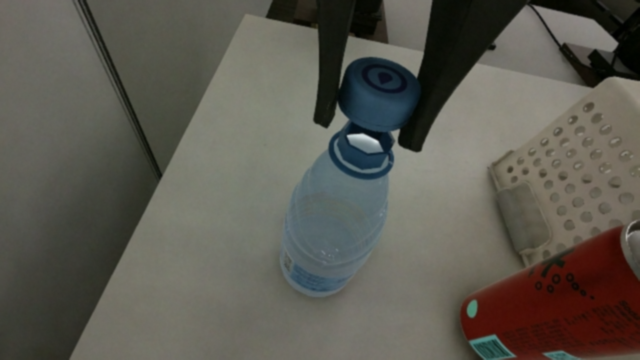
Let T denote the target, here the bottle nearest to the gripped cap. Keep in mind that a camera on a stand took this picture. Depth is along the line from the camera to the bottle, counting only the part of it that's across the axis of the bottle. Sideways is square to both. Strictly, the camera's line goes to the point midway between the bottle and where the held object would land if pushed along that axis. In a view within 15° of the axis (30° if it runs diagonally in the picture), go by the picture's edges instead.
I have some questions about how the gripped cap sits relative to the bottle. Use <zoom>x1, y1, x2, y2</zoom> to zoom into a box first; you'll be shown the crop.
<zoom>330, 30, 450, 150</zoom>
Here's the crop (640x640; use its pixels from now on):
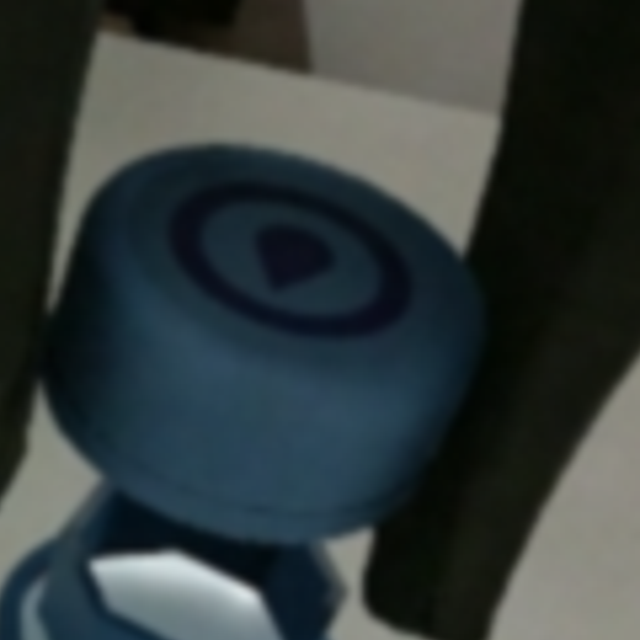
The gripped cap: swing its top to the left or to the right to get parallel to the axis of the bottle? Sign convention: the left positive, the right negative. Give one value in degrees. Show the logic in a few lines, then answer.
Lower end at [232, 402]
10 mm back along its center line: [275, 295]
If it were straight, that would be at [275, 295]
The difference has a component of 0.0 px to the right
At about 13.63 px/mm, that's 0.0 / 13.63 = 0.0 mm
Its top leans asin(0.0 / 10) = 0° that way
Final answer: 0
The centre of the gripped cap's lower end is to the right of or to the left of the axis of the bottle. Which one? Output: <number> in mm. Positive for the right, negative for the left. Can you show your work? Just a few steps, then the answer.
Lower end at [232, 402], bottle at [206, 561]
Gap along the axis ≈ 15.0 mm
Pushed straight on, it lands at [177, 539]
Its miss has a component of 34.9 px to the left
Scale that way ≈ 11.67 px/mm
Offset = 34.9 / 11.67 = 3.0 mm
Final answer: -3.0
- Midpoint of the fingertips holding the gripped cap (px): [196, 546]
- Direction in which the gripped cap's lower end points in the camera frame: [-0.17, 0.58, 0.79]
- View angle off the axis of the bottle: 49 degrees
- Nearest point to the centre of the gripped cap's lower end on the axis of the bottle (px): [264, 425]
